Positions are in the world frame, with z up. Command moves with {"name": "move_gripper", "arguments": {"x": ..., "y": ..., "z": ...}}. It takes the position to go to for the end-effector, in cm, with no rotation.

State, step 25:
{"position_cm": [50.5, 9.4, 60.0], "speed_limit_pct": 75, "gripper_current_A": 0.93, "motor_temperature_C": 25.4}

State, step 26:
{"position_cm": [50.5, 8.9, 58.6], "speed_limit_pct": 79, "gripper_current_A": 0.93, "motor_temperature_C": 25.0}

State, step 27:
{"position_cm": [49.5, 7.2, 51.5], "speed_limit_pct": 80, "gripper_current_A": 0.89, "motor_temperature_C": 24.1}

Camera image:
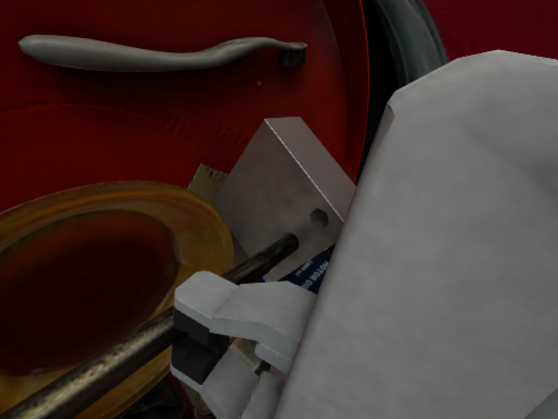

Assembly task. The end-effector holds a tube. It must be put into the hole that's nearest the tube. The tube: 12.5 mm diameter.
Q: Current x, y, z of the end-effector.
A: [49.5, 7.2, 51.5]
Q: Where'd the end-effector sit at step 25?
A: [50.5, 9.4, 60.0]
